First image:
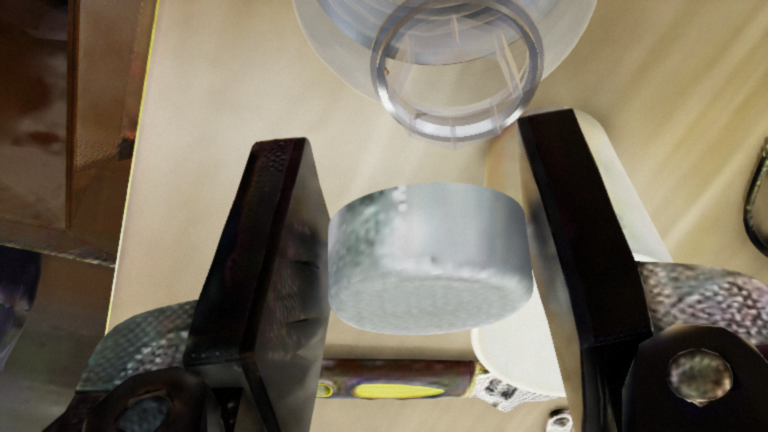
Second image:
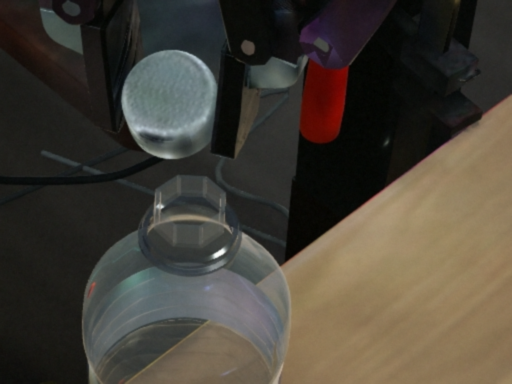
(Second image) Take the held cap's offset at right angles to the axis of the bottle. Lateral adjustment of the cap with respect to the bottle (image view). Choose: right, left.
Right

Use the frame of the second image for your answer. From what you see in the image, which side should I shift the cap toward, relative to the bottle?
The right

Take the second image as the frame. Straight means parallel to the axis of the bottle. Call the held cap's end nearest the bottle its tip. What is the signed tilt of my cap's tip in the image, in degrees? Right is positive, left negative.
8°

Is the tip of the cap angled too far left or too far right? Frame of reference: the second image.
Too far right

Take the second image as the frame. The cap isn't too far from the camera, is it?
Yes, it is.

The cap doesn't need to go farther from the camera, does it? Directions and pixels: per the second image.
No, it doesn't.

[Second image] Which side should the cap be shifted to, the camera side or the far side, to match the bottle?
The camera side, 4.0 mm.

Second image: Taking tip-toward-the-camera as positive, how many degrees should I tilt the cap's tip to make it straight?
22 degrees

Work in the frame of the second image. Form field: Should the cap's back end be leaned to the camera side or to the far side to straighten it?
The back end should be leaned 22° to the far side.
